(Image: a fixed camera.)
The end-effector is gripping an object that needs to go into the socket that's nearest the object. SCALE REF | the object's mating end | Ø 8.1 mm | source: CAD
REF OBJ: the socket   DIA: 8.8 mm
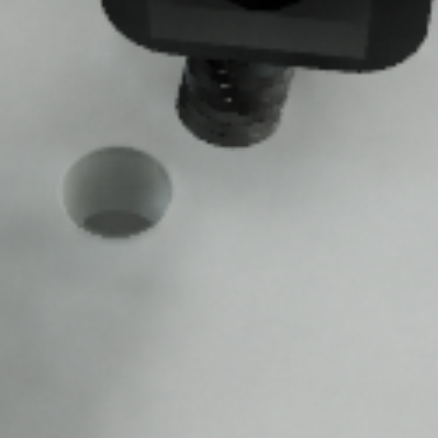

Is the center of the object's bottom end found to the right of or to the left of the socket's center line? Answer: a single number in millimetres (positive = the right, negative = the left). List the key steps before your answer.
Lower end at (227, 113), socket at (115, 191)
Gap along the axis ≈ 12.2 mm
Pushed straight in, it lands at (221, 205)
Its miss has a component of 106.4 px to the right
Scale that way ≈ 12.29 px/mm
Offset = 106.4 / 12.29 = 8.7 mm
So: 8.7
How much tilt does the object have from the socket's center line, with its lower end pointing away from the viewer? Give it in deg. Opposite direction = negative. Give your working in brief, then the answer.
Lower end at (227, 113)
10 mm back along its center line: (251, 22)
If it were straight, that would be at (232, 30)
The difference has a component of 9.7 px away from the viewer
At about 10.64 px/mm, that's 9.7 / 10.64 = 0.9 mm
Its top leans asin(0.9 / 10) = 5° that way, so its lower end points toward the viewer
So: -5
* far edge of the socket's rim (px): (117, 146)
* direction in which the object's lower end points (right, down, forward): [-0.14, 0.57, 0.81]
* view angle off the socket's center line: 36°
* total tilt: 9°
